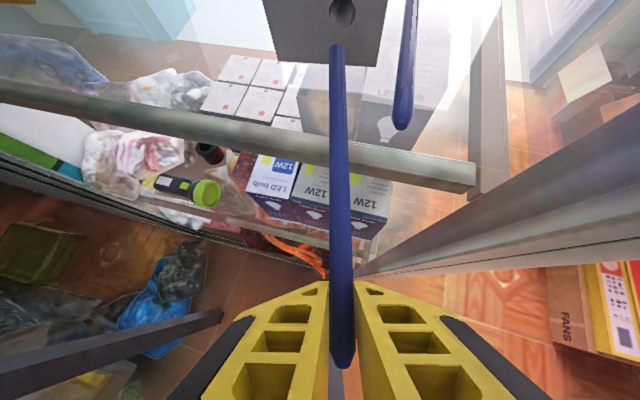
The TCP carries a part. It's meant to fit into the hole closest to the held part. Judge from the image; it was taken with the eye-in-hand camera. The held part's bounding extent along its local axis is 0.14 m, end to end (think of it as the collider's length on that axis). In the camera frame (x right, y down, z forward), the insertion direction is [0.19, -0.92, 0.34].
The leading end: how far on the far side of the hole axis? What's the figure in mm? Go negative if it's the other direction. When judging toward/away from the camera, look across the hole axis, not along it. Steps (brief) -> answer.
Leading end at (336, 50), hole at (342, 13)
Gap along the axis ≈ 20.0 mm
Pushed straight in, it lands at (342, 24)
Its miss has a component of 10.8 px away from the camera
Scale that way ≈ 2.19 px/mm
Offset = 10.8 / 2.19 = 4.9 mm
So: +4.9
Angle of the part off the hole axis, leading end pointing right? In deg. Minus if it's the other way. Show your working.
Leading end at (336, 50)
50 mm back along its center line: (338, 145)
If it were straight, that would be at (317, 132)
The difference has a component of 24.4 px right
At about 2.28 px/mm, that's 24.4 / 2.28 = 10.7 mm
Its tail end leans asin(10.7 / 50) = 12° that way, so its leading end points left
So: -12
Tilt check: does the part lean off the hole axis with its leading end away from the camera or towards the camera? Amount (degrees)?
Towards, 9°
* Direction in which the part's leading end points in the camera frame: [0.00, -0.99, 0.17]
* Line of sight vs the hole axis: 29°
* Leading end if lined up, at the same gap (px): (335, 39)
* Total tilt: 15°
